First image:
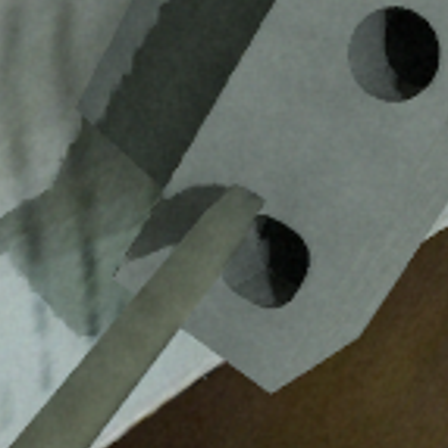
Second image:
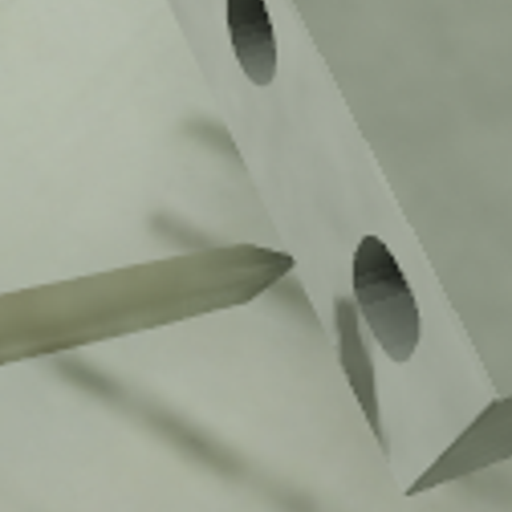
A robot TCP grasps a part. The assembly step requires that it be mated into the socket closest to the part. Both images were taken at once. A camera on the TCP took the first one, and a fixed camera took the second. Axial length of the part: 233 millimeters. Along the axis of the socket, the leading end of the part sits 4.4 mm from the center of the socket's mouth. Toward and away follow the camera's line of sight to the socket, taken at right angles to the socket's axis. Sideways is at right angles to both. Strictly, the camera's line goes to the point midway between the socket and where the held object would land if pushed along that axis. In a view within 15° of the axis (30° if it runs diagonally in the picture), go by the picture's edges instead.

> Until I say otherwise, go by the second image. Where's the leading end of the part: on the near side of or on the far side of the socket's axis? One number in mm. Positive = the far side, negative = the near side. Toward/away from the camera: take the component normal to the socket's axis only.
6.9

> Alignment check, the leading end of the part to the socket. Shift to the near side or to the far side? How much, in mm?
6.9 mm to the near side

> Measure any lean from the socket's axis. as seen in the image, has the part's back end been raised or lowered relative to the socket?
it's been raised.

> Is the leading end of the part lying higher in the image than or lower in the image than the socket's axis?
higher

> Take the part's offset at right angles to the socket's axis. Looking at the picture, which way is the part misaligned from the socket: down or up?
Up

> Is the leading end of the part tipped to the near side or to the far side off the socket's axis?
far side

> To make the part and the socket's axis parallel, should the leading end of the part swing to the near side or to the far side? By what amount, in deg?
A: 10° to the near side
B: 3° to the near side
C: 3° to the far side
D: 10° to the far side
A
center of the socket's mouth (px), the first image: (264, 261)
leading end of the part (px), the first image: (251, 194)
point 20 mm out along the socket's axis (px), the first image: (198, 295)
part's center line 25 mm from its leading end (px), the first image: (201, 257)
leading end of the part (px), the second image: (291, 262)
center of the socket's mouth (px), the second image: (384, 299)
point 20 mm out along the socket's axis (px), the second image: (174, 369)
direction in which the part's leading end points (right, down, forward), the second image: [0.86, -0.17, 0.47]
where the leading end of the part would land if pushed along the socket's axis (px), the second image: (334, 248)
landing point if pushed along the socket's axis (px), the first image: (265, 188)
